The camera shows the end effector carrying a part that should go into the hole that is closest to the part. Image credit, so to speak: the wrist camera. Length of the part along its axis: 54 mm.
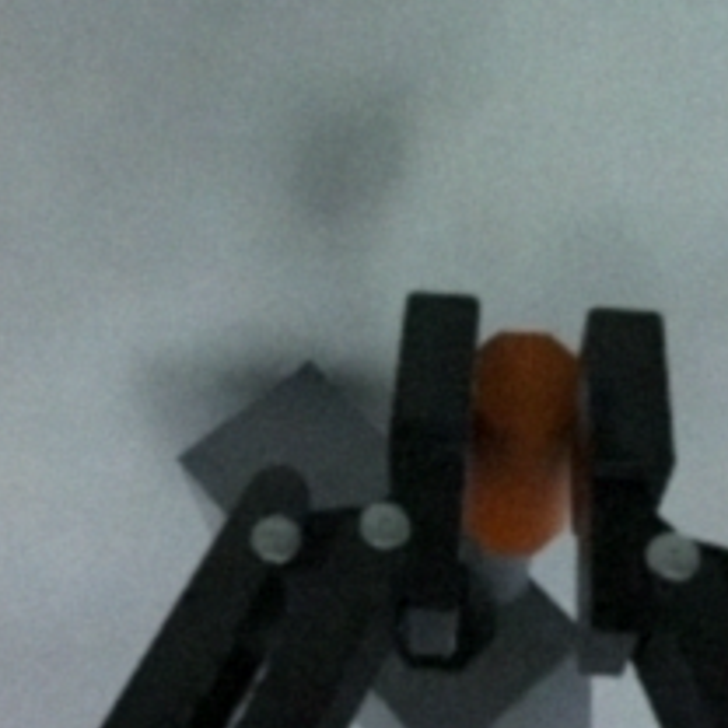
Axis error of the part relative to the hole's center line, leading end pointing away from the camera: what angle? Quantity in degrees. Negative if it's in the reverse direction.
1.2
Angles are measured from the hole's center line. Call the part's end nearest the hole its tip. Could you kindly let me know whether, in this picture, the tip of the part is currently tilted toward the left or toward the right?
The tip is tilted toward the left.
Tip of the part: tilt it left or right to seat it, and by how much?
Right by 5.0°
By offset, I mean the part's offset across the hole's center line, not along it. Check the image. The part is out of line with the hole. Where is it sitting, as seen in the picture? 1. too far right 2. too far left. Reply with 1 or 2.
1
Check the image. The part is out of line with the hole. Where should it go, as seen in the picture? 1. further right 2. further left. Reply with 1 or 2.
2
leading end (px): [503, 596]
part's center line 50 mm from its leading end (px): [522, 400]
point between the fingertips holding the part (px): [526, 347]
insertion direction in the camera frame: [0.15, 0.65, 0.74]
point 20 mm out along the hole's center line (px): [424, 546]
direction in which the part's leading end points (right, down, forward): [0.06, 0.65, 0.76]
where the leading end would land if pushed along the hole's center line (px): [503, 603]
